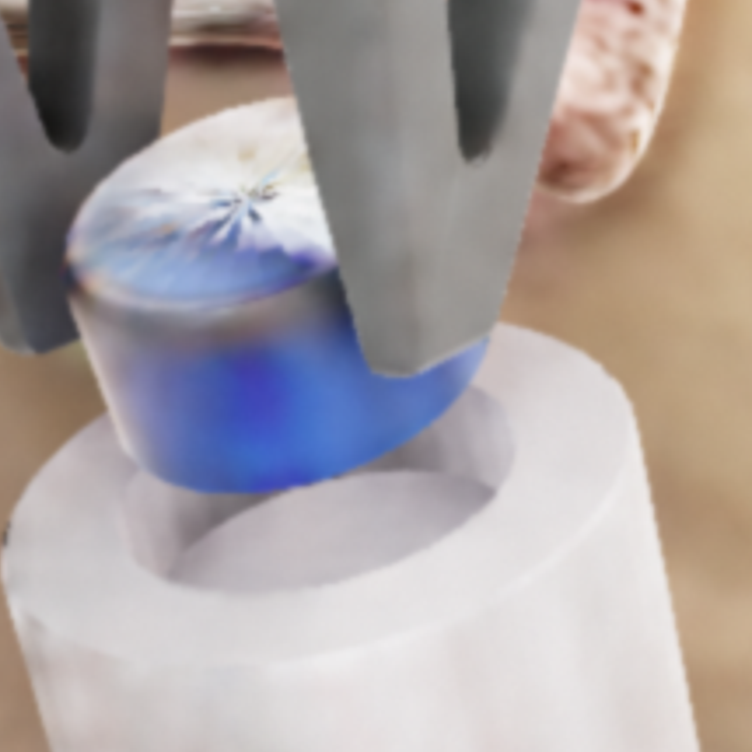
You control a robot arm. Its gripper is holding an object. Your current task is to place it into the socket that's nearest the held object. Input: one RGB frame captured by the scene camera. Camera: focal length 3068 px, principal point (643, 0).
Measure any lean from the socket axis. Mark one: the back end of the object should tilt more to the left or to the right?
right

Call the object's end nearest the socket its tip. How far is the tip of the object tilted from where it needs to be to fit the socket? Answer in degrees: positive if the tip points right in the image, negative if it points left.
+5°

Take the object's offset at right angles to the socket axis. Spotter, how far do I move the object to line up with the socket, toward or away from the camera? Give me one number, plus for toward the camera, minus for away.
+6.0 mm

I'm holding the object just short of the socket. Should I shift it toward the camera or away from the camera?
I should shift it toward the camera.

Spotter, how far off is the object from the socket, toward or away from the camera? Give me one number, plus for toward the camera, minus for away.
-6.0 mm

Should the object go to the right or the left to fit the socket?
It should go to the left.

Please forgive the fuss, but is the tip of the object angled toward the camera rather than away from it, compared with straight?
No
